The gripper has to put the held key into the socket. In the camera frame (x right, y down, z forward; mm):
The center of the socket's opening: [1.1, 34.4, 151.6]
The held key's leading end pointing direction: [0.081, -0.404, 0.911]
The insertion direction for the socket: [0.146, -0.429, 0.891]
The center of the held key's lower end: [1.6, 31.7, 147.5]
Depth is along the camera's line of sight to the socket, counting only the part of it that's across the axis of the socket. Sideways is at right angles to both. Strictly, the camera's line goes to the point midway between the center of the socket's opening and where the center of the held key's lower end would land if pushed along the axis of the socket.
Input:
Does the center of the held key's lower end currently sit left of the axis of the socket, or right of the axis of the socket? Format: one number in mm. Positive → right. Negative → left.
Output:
0
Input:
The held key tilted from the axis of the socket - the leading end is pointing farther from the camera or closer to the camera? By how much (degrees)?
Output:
Farther, 2 deg
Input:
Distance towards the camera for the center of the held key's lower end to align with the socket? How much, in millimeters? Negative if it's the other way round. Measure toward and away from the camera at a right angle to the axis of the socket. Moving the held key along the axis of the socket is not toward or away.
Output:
-4
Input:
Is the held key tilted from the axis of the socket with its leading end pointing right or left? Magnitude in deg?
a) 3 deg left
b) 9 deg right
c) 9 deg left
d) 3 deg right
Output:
a
